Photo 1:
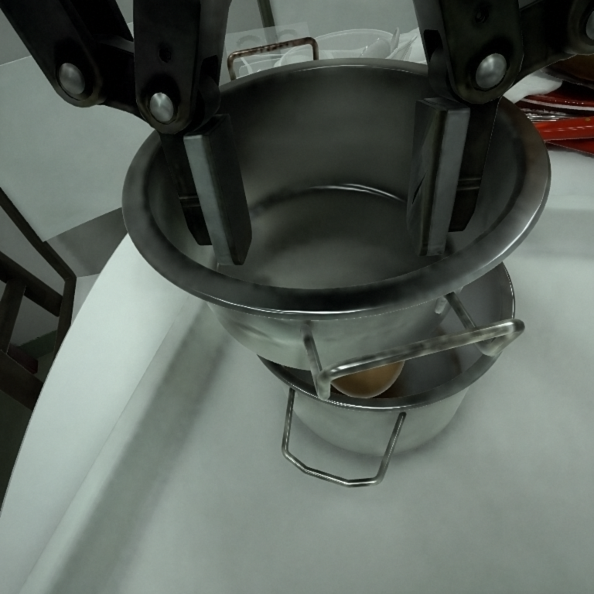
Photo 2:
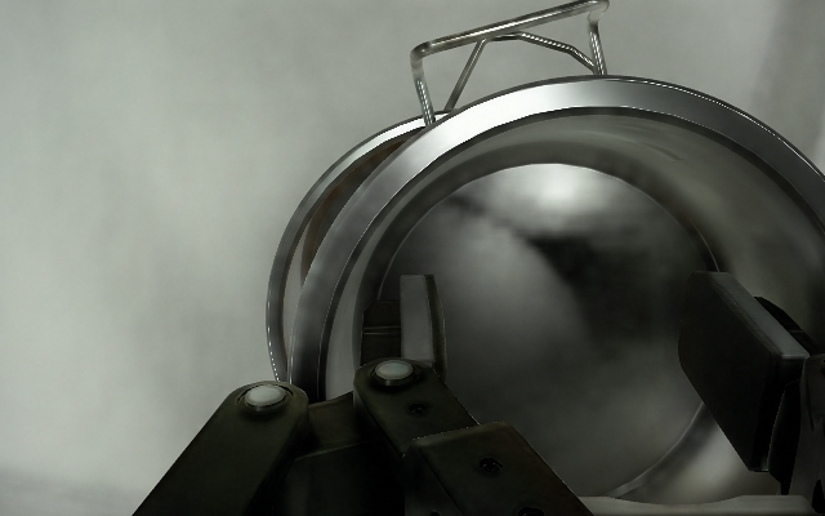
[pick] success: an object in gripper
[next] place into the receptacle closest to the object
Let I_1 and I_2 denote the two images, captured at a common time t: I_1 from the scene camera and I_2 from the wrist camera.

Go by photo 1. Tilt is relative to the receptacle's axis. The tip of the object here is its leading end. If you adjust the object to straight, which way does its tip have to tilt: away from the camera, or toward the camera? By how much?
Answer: Toward the camera, 3 degrees
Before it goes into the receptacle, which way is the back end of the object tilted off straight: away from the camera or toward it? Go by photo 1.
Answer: The back end is tilted 3° toward the camera.
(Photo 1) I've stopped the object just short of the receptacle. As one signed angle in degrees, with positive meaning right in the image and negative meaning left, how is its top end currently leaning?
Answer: 3°
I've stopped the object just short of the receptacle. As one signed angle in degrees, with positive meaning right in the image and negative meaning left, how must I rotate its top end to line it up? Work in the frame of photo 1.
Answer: -3°
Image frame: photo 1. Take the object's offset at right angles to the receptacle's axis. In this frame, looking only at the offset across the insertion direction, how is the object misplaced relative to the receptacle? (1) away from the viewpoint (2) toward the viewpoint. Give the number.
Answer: 1
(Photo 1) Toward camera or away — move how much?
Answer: 2 mm toward the camera.
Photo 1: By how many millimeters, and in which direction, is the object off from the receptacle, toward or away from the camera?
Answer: 2 mm away from the camera
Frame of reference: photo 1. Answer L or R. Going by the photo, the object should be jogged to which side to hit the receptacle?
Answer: R
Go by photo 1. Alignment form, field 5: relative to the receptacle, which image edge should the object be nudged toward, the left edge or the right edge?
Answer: Right edge
